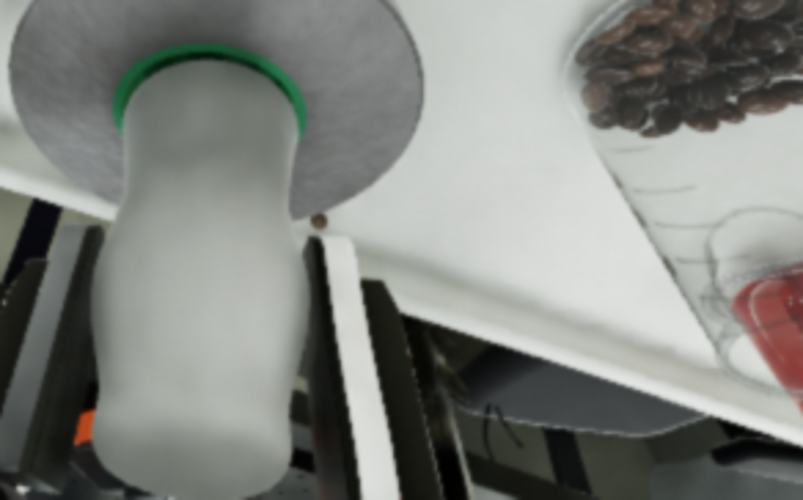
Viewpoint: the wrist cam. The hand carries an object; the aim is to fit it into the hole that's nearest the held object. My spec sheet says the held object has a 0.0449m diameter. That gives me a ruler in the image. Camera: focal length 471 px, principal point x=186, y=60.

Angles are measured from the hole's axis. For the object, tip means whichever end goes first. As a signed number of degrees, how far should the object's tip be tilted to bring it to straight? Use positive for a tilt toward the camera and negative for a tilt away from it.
+7°
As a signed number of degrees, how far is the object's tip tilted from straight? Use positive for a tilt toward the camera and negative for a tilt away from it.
-7°
